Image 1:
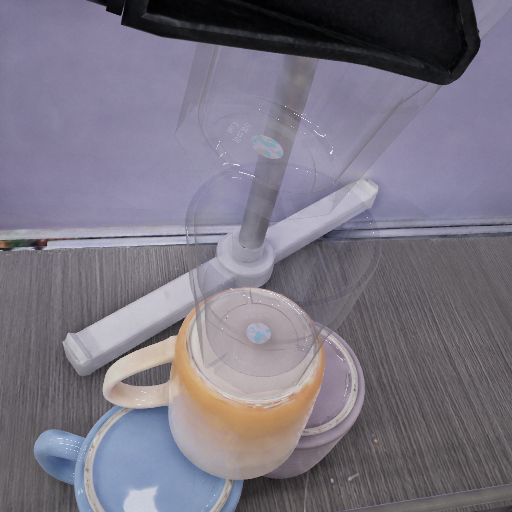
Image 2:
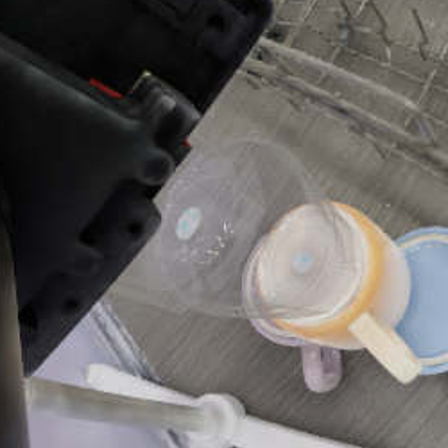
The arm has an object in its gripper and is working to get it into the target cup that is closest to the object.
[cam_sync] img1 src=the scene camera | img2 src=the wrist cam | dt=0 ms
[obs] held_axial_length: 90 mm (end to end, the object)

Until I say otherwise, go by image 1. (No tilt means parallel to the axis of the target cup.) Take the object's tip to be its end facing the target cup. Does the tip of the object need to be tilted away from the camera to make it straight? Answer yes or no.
yes
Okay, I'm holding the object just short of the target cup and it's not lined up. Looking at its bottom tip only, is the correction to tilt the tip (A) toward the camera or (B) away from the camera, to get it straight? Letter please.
B
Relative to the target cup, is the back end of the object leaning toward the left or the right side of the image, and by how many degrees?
Toward the right side, 14 degrees
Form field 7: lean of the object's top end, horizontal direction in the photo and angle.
Right, 14°
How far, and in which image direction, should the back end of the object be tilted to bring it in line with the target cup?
14° to the left
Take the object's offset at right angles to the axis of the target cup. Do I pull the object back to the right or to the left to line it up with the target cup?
right
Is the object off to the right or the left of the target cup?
It's off to the left.
